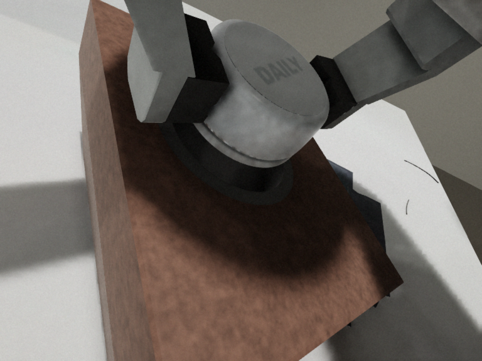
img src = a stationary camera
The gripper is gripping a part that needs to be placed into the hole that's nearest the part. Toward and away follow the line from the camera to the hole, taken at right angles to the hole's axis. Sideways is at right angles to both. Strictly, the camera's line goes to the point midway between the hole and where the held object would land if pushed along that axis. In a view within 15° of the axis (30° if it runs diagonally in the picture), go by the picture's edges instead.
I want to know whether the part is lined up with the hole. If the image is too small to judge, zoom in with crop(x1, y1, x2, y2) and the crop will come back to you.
crop(90, 0, 340, 250)
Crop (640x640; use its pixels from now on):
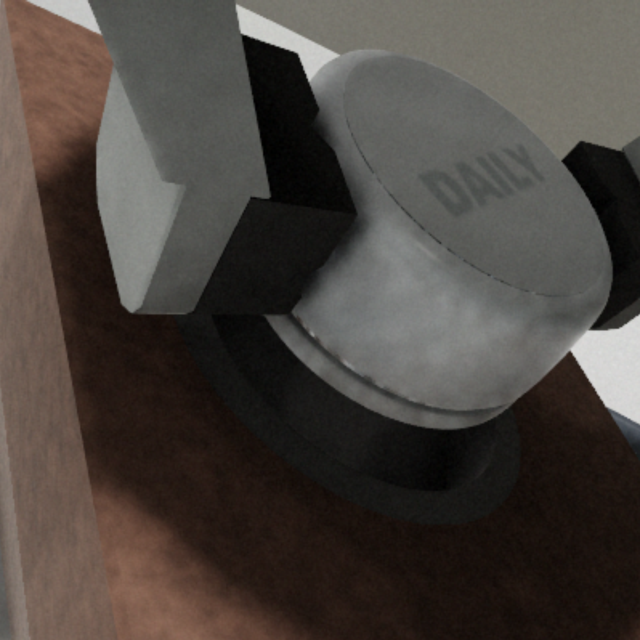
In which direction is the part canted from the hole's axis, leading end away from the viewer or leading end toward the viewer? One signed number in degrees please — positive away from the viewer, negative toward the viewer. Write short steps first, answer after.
If it were straight, the part would be seen about 64° from end-on
It's seen about 54° from end-on
Its rear end leans 64 - 54 = 10° toward the viewer, so its leading end points away from the viewer
=> 10
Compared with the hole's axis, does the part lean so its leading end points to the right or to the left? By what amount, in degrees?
Right, 1 degree
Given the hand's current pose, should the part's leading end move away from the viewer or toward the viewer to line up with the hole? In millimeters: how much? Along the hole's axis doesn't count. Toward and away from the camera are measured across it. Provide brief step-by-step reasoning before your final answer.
Leading end at [394, 291], hole at [368, 347]
Gap along the axis ≈ 9.3 mm
Pushed straight in, it lands at [354, 341]
Its miss has a component of 4.7 px toward the viewer
Scale that way ≈ 3.89 px/mm
Offset = 4.7 / 3.89 = 1.2 mm
=> Away, 1.2 mm
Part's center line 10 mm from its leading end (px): [438, 233]
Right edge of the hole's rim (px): [493, 453]
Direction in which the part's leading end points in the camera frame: [-0.49, 0.47, 0.74]
